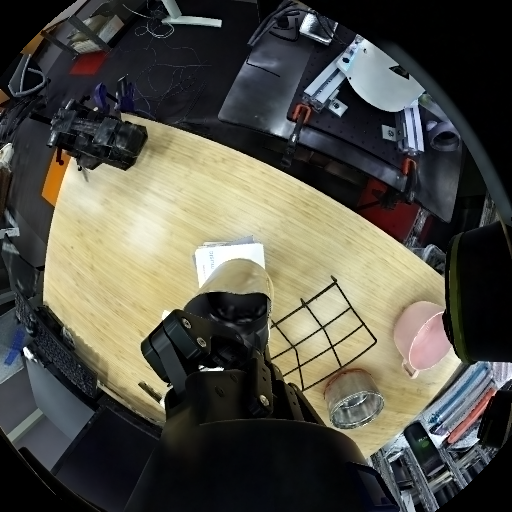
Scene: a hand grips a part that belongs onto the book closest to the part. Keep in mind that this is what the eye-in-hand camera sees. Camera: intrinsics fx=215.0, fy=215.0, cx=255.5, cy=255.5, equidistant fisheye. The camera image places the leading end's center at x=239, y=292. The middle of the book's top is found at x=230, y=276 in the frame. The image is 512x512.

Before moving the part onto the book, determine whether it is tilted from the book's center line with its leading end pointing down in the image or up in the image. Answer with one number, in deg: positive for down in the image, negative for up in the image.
-1
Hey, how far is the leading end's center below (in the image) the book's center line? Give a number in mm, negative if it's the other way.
-1.5
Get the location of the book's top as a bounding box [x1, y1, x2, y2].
[194, 242, 267, 306]
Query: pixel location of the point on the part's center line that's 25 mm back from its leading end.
x=235, y=300
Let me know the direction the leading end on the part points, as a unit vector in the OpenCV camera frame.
[0.07, -0.17, 0.98]
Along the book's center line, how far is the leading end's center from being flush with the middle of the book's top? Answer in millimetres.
Unclear from this far: probably 60 to 92 mm. A closer look would help.
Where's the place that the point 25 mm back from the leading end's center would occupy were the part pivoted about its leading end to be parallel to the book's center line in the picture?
x=235, y=299
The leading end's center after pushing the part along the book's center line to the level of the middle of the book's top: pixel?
x=247, y=276
